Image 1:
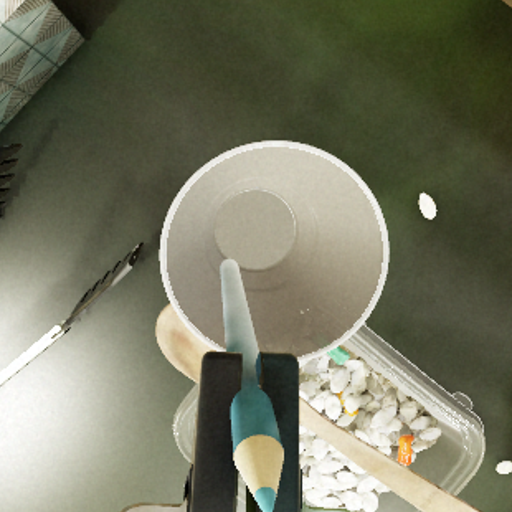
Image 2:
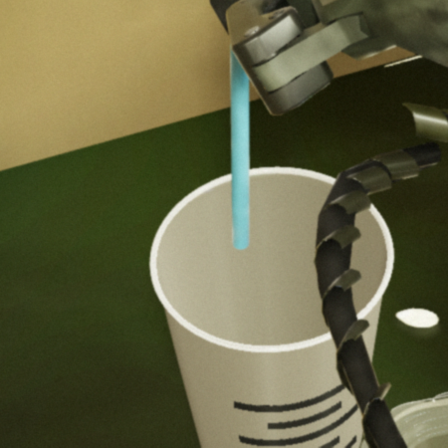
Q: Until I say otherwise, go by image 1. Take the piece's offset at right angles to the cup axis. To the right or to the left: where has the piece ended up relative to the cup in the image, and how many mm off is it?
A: To the left, 20.1 mm
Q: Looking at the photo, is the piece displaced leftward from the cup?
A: Yes
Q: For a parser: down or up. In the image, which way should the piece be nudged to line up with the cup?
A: up
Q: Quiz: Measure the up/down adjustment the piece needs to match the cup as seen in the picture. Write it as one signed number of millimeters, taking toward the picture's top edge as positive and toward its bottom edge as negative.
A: +1.4 mm
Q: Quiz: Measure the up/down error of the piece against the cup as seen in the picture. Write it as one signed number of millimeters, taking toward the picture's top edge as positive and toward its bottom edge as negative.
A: -1.4 mm
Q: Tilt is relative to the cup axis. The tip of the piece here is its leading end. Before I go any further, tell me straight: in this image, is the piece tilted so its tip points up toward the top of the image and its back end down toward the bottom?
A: Yes
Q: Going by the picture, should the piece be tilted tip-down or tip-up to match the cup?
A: tip-down
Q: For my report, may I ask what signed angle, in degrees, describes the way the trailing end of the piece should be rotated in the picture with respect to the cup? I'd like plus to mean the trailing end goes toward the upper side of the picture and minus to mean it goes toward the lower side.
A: +3°
